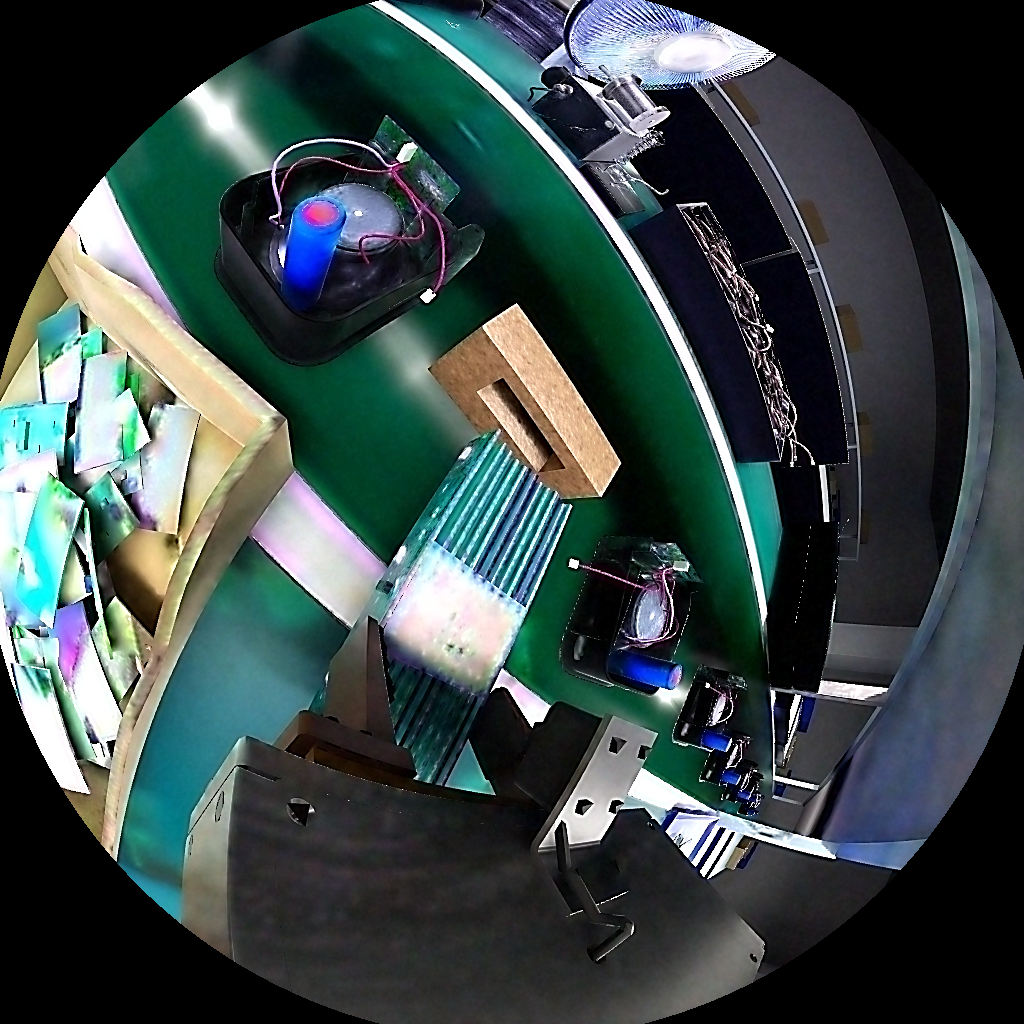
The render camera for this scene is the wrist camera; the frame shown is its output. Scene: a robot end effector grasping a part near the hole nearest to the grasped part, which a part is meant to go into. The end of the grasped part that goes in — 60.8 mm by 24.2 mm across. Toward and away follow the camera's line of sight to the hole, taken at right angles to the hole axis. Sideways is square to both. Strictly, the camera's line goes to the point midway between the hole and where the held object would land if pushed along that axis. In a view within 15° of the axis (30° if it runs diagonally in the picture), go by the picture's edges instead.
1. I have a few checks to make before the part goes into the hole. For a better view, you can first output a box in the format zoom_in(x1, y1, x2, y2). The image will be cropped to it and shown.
zoom_in(160, 290, 680, 810)
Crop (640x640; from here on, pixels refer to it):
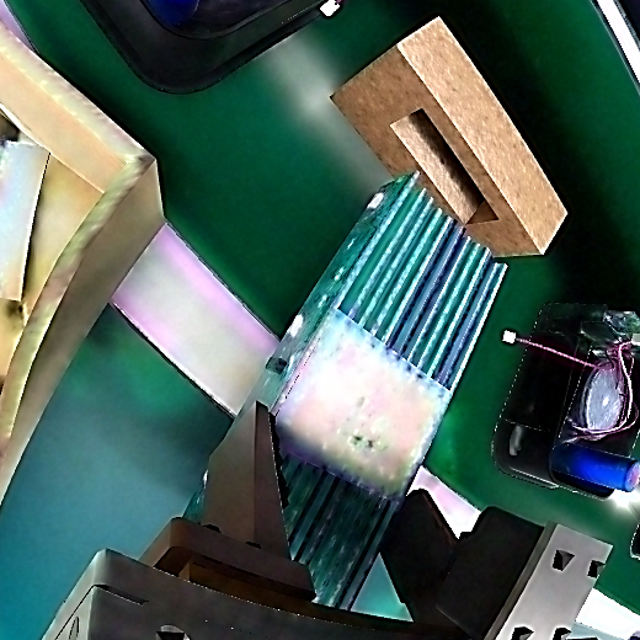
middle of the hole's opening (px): [445, 171]
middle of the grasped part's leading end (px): [447, 225]
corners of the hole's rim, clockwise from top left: [389, 125], [422, 107], [501, 219], [464, 225]
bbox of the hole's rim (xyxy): [389, 107, 501, 225]
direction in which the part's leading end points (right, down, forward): [0.41, -0.79, 0.45]
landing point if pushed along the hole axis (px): [473, 193]
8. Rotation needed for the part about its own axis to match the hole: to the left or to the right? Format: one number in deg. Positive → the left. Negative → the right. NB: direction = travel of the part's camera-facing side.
-1
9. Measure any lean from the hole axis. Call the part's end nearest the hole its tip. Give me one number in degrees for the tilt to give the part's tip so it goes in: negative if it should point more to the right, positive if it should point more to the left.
-9°
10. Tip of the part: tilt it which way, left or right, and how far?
9° to the right
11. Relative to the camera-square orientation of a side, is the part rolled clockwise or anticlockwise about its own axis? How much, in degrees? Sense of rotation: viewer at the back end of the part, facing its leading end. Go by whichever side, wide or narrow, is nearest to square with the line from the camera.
clockwise, 31°
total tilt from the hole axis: 9°
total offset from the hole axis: 16.0 mm
